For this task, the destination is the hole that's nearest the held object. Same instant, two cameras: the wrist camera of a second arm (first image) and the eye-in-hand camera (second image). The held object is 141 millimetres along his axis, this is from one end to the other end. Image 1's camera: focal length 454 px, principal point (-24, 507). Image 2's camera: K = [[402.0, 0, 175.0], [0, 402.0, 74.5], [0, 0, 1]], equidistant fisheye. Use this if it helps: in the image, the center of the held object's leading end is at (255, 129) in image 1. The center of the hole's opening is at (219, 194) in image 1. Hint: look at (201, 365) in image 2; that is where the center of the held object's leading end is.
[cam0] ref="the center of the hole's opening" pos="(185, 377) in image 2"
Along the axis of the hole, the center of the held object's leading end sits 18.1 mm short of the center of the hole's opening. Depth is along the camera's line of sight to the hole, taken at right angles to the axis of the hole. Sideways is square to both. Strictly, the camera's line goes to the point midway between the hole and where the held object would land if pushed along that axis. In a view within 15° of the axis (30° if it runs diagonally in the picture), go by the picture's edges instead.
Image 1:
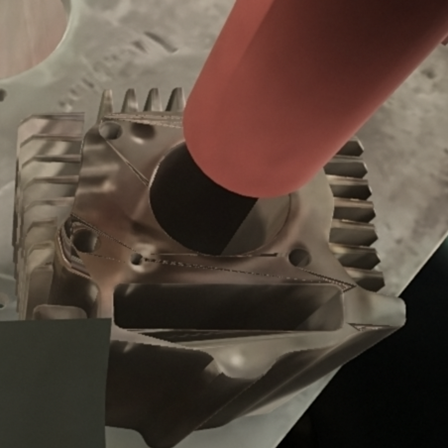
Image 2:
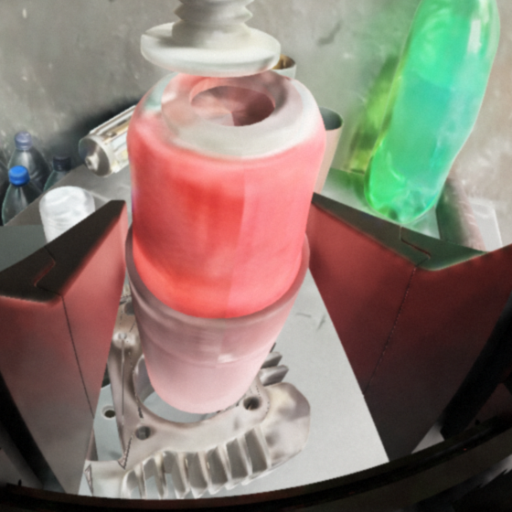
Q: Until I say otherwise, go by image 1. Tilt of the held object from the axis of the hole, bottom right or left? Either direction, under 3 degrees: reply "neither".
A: Left

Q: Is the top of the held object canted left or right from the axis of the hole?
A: Right

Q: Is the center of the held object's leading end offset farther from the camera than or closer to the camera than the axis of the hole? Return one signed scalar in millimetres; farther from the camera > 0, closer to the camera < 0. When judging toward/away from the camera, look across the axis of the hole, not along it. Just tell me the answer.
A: 6

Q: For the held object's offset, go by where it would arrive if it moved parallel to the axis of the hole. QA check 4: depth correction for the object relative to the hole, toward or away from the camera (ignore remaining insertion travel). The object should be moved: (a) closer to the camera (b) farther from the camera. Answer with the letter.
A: a

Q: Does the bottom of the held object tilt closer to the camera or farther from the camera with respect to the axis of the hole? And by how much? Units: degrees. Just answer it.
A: Farther, 1 degree

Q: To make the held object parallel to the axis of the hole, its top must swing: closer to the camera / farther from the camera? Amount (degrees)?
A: Farther, 1 degree
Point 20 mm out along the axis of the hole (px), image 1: (252, 137)
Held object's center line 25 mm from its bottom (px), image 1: (320, 36)
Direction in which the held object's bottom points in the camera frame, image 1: [-0.05, 0.12, 0.99]
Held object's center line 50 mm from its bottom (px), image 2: (208, 320)
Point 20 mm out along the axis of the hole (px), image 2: (188, 361)
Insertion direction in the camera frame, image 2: [-0.04, 0.91, 0.41]
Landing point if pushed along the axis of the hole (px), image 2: (197, 380)
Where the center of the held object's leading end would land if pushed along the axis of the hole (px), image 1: (226, 181)

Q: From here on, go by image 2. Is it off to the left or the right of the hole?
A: right

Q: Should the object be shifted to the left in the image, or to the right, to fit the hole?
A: It should be shifted to the left.
